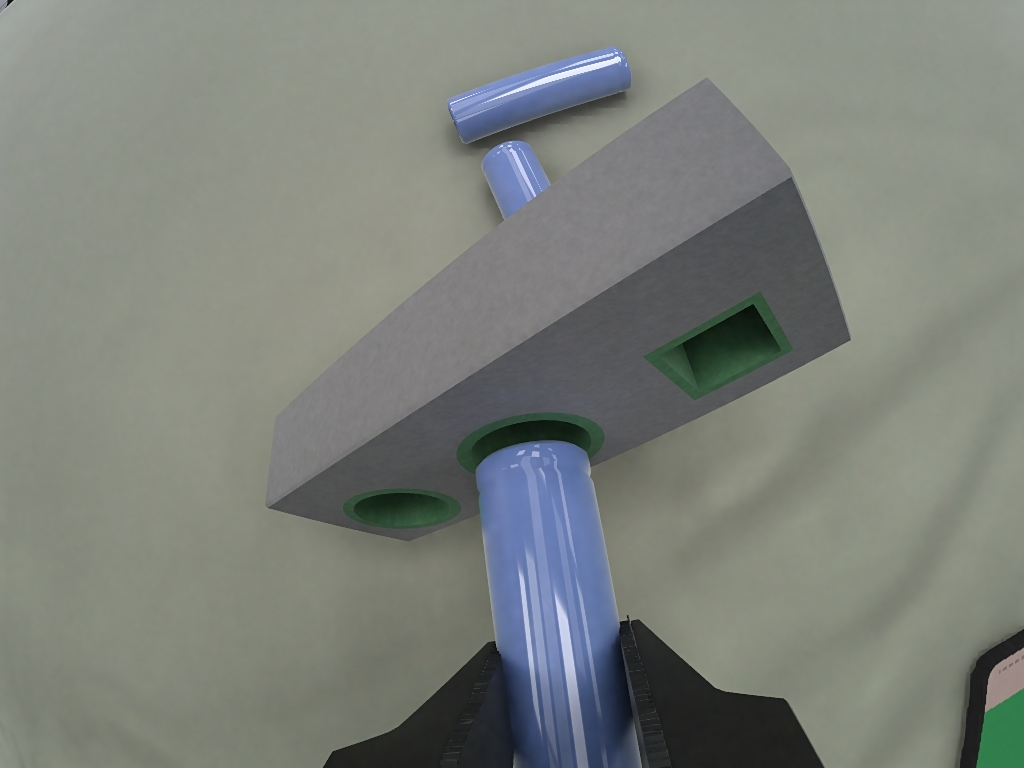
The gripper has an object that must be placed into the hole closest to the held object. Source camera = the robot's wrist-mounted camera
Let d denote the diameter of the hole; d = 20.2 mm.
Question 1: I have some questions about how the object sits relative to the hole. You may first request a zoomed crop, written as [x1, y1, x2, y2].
[380, 268, 880, 768]
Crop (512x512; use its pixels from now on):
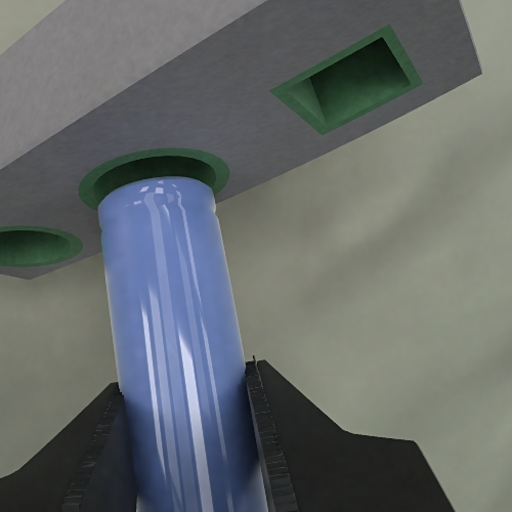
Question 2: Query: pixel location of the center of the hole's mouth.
(154, 186)
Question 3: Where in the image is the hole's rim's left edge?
(92, 195)
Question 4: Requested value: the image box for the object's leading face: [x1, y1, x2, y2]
[97, 173, 211, 216]
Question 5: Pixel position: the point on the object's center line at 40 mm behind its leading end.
(195, 459)
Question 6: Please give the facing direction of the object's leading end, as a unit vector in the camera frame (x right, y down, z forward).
[-0.13, -0.86, 0.49]
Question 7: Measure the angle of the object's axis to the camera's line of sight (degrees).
70°
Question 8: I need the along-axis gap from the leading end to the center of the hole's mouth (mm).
3 mm
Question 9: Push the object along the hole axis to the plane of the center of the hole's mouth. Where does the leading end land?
(152, 180)
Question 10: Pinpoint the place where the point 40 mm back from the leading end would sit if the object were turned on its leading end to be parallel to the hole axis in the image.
(190, 462)
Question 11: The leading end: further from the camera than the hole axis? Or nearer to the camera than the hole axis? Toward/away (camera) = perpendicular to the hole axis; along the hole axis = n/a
Nearer
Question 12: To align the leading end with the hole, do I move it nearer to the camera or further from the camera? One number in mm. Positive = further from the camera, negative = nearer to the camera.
+2
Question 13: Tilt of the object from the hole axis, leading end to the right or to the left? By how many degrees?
Left, 1°
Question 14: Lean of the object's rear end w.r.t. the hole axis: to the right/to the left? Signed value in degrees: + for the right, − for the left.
+1
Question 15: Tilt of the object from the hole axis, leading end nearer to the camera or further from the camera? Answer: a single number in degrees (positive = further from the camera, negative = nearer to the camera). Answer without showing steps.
-4
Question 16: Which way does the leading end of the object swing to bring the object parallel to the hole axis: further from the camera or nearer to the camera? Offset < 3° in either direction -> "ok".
Further
